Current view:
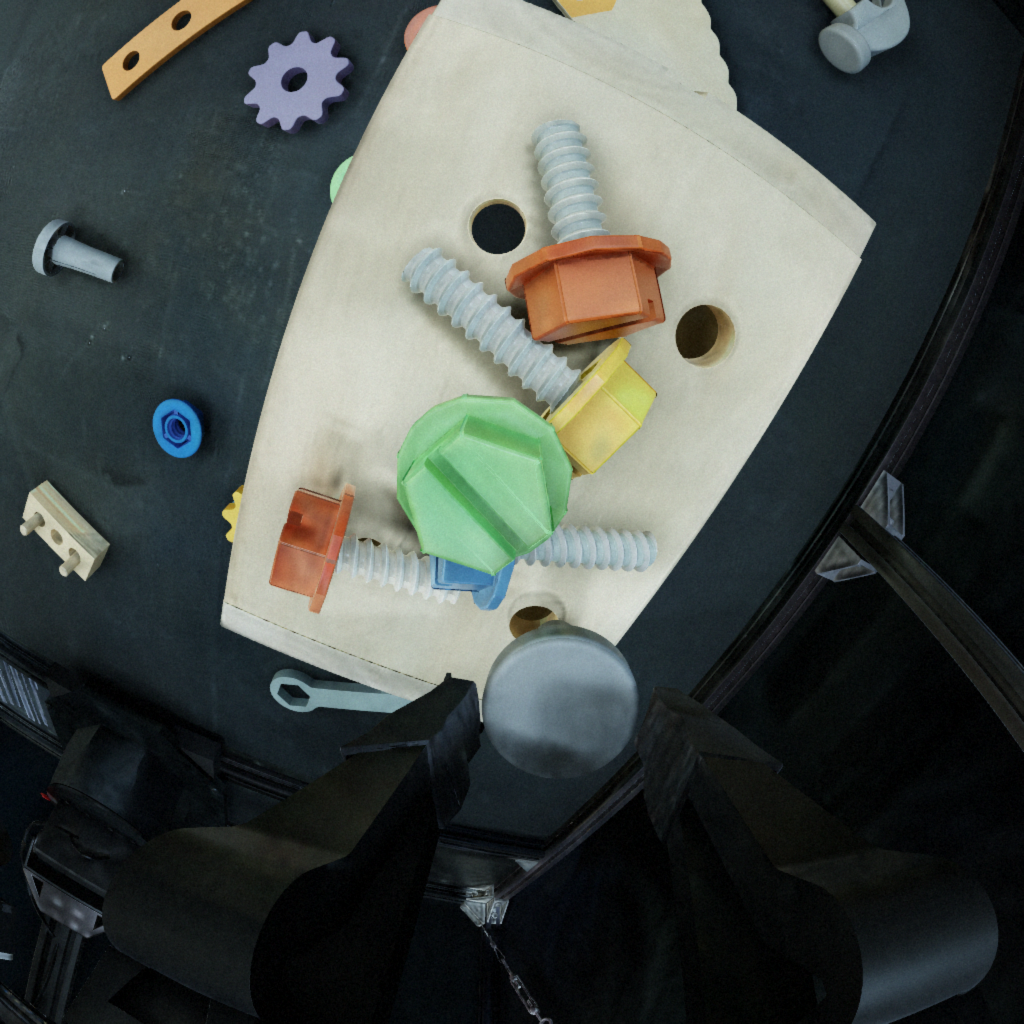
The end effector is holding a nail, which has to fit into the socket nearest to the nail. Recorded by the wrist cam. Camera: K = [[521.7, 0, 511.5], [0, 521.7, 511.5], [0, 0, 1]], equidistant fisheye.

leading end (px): (555, 641)
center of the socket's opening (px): (534, 625)
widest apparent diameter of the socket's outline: 50 px
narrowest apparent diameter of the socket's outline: 37 px
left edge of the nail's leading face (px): (532, 643)
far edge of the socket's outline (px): (536, 643)
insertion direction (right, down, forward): [-0.01, -0.47, 0.88]
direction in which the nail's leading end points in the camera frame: [0.06, -0.02, 1.00]
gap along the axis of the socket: 7.0 mm
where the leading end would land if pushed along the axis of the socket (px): (554, 626)

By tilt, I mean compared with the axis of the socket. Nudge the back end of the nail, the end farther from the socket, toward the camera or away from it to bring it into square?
Away from it

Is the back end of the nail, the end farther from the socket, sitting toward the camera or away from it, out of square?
Toward the camera

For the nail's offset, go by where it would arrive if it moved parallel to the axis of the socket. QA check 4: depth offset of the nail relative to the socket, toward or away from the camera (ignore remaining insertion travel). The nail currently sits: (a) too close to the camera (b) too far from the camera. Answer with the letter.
b

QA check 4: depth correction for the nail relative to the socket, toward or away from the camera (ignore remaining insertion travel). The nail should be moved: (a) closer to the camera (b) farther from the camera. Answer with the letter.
a

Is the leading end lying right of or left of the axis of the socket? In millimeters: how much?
right, 6.1 mm
